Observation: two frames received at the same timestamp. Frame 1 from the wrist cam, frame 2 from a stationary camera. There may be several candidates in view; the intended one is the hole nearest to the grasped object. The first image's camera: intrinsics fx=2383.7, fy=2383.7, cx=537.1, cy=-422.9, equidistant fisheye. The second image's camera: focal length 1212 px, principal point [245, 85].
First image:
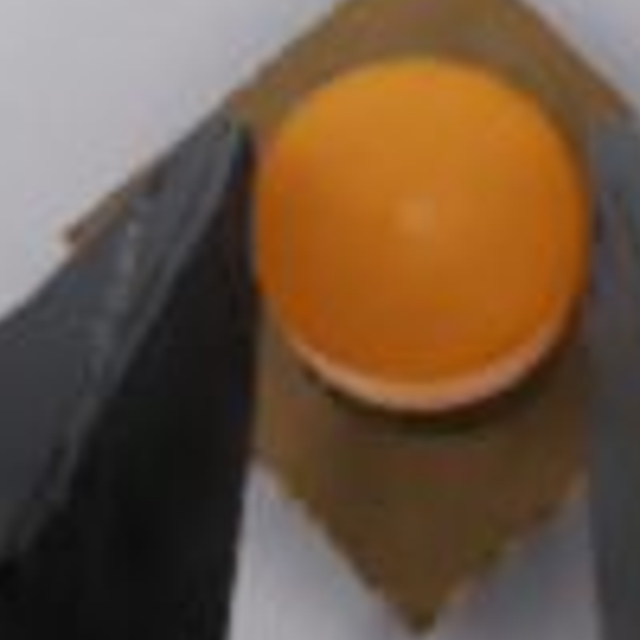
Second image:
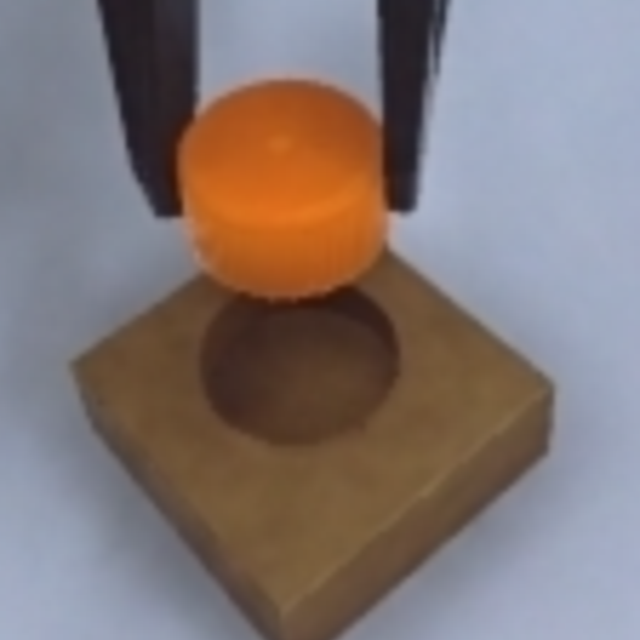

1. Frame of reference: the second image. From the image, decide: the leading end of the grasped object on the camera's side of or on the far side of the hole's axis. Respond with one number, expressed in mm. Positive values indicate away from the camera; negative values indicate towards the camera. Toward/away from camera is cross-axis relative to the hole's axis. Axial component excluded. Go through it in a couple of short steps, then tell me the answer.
The second image: lower end at [288, 219], hole at [298, 355]
The first image: lower end at [420, 252], hole at [435, 285]
Let g be the gap along the axis, d the offset away from the second image's camera, and s the offset to the right in the second image
s ≈ 1.2 mm
In the second image it looks 13.7 mm out along the axis: 0.58 g + 0.82 d - 0.01 s = 13.7
In the first image it looks 2.3 mm out along the axis: 0.21 g - 0.97 d - 0.13 s = 2.3
Solving: g = 20.8 mm, d = 2.0 mm
Final answer: +2.0

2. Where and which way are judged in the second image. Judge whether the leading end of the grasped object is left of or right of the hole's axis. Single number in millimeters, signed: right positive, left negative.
+1.2
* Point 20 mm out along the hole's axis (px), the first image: [433, 223]
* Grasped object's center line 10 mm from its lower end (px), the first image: [414, 218]
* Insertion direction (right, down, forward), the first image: [-0.03, 0.49, 0.87]
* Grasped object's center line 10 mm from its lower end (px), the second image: [281, 150]
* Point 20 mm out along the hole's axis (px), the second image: [280, 241]
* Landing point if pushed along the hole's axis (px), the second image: [306, 338]
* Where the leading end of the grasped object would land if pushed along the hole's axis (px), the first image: [424, 314]
